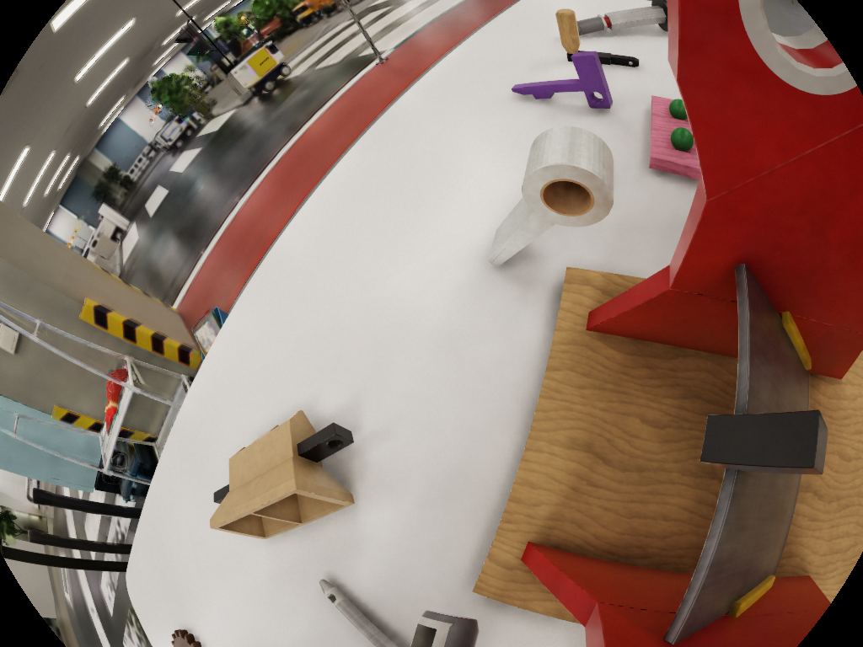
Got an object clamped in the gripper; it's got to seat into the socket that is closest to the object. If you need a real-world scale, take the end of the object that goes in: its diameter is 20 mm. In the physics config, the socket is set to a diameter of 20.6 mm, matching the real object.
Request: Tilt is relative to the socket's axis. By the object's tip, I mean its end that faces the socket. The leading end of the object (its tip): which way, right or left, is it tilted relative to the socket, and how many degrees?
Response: Left, 9°
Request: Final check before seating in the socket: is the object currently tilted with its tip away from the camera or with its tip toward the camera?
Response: It is tilted with its tip 28° away from the camera.
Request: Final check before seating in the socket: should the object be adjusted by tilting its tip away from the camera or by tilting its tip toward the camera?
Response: It should be adjusted by tilting its tip 28° toward the camera.
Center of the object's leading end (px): (451, 615)
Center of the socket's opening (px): (567, 198)
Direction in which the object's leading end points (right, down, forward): [0.24, -0.66, 0.71]
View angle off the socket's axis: 48°
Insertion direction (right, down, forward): [0.31, -0.91, 0.27]
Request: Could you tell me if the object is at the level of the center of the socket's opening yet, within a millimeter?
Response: No
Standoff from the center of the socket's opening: 160 mm
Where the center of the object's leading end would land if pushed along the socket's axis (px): (567, 197)
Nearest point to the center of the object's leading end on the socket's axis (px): (451, 614)
